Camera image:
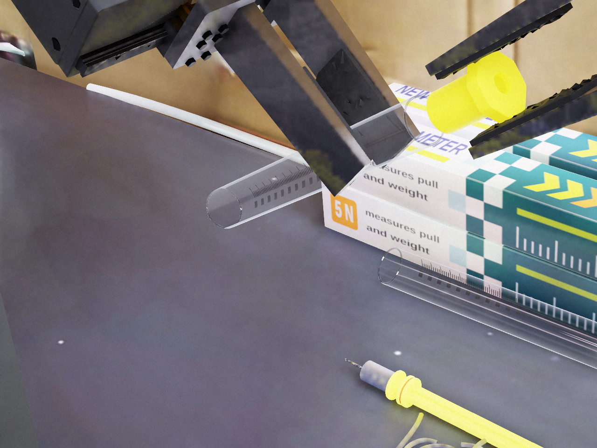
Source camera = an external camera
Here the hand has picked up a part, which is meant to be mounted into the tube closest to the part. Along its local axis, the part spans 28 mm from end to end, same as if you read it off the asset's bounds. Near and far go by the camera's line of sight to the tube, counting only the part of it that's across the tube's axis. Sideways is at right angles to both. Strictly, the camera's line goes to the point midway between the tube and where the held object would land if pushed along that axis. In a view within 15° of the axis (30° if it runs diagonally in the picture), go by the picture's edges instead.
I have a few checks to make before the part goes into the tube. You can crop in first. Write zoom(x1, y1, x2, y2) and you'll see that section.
zoom(340, 20, 520, 200)
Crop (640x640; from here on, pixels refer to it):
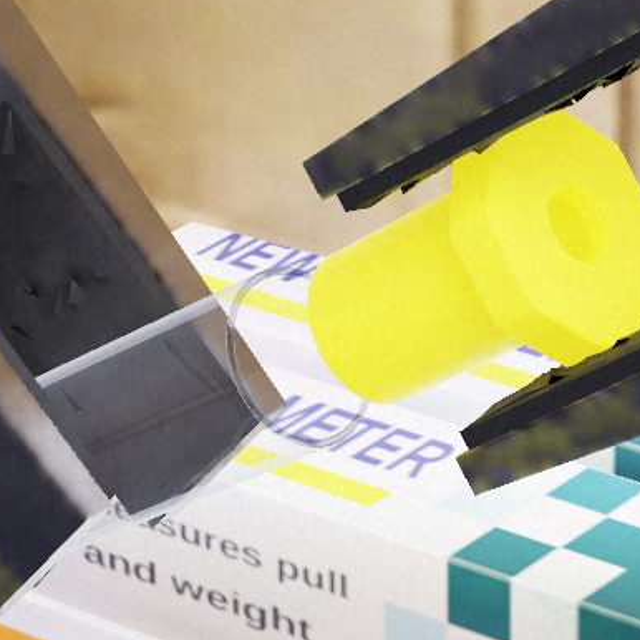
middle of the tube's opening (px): [302, 355]
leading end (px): [363, 329]
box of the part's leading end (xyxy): [304, 253, 422, 406]
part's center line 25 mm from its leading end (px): [551, 236]
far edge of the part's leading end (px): [411, 309]
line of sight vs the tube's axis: 43.9 degrees
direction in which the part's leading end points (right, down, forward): [-0.61, 0.28, 0.74]
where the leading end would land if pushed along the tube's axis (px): [303, 356]
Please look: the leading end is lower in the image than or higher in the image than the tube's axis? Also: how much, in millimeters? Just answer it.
0.0 mm
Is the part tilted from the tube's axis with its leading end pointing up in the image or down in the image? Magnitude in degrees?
down, 2.1 degrees
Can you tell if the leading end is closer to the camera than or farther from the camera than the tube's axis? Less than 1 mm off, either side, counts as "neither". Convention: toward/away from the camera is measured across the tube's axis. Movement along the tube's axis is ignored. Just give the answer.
neither
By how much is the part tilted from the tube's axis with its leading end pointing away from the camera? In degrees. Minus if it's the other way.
-5.9
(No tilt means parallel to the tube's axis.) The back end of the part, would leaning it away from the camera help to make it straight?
No
